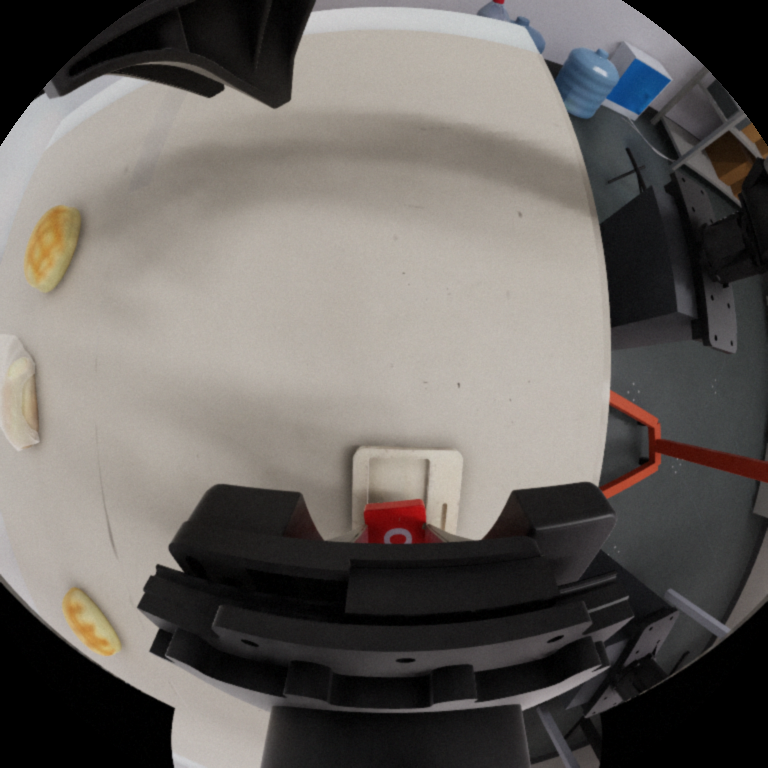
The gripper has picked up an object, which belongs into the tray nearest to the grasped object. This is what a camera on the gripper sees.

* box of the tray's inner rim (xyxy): [366, 456, 430, 564]
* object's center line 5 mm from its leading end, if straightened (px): (396, 531)
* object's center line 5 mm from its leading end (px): (396, 531)

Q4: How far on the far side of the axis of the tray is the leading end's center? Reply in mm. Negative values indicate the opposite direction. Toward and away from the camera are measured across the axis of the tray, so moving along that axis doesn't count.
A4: 2.7

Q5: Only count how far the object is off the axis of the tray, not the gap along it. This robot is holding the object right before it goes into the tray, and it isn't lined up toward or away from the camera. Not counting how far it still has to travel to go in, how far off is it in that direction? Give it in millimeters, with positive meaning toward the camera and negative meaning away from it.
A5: -2.7 mm

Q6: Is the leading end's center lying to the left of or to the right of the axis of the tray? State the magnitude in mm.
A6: 0.4 mm left

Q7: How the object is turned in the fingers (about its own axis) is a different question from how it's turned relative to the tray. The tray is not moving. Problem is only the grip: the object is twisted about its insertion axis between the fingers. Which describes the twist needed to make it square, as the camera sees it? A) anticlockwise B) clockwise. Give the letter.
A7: B

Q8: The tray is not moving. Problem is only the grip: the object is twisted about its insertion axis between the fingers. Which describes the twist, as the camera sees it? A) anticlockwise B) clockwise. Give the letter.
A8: A
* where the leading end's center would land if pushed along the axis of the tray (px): (396, 519)
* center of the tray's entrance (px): (396, 515)

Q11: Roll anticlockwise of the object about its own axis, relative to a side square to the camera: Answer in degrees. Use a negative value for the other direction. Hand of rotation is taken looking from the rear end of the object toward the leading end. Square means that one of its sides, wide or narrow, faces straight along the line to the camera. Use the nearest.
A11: 4
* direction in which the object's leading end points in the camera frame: [0.03, -0.01, 1.00]

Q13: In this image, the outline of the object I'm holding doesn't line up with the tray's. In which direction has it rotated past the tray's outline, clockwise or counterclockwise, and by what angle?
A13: Counterclockwise, 8°.

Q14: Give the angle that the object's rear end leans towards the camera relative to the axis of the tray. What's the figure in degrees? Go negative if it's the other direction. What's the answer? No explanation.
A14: 0
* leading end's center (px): (396, 527)

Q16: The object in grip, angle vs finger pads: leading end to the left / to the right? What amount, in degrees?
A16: 0°
